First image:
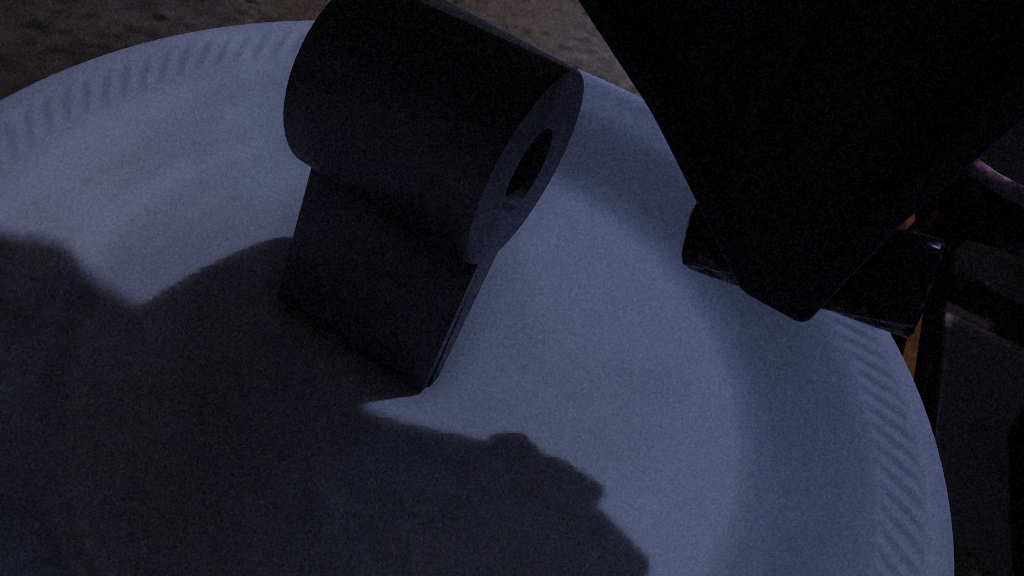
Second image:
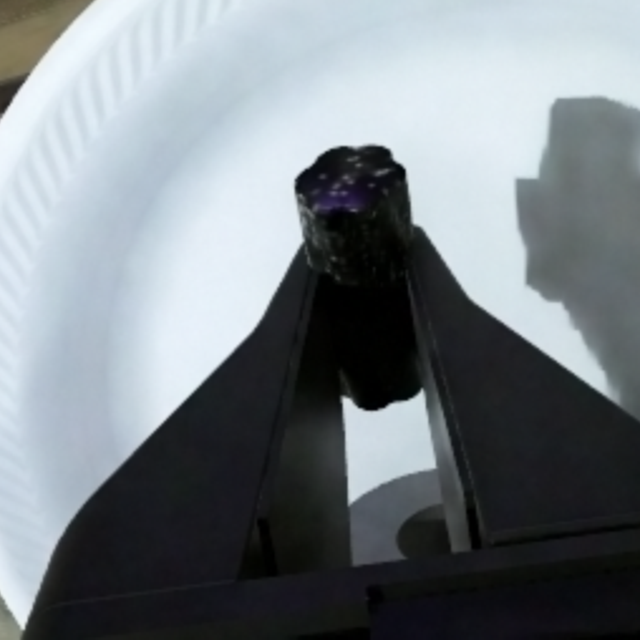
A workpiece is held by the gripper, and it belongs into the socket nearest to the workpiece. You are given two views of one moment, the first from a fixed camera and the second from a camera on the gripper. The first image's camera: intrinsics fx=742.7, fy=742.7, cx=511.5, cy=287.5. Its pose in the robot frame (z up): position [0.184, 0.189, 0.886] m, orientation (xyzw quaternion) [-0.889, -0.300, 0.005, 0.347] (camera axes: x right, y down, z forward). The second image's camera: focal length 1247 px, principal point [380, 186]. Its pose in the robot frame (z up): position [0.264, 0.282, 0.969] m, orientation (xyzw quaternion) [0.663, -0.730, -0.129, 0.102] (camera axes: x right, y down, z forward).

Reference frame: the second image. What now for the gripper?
Tilt the workpiece's rear end 18° away from the camera, pivoting on its leading end. Shift the workpiece 6.4 mm right and 2.5 mm away from the camera. Then slide it straight in.

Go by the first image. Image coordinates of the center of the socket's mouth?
[527, 171]

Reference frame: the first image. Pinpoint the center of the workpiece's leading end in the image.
[696, 225]

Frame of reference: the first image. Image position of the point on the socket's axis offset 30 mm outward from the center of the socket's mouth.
[671, 252]

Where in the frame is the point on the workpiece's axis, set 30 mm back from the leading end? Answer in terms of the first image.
[874, 275]

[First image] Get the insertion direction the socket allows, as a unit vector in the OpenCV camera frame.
[-0.84, -0.51, 0.20]

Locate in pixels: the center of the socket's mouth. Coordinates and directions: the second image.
[446, 532]

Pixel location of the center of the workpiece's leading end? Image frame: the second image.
[382, 373]

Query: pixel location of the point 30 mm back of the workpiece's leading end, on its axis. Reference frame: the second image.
[356, 221]

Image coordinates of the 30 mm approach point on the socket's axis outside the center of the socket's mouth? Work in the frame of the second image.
[423, 367]

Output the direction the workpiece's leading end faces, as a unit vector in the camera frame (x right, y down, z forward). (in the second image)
[0.12, 0.79, 0.60]

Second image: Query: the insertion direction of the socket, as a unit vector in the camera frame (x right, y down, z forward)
[0.13, 0.94, 0.32]

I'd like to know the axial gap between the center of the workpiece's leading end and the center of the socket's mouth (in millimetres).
31.3 mm

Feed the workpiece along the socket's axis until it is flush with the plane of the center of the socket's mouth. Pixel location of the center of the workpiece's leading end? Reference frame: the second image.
[408, 547]

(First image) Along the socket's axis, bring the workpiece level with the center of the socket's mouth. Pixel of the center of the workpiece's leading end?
[547, 143]

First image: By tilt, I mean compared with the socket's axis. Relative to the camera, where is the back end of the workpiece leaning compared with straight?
Toward the camera
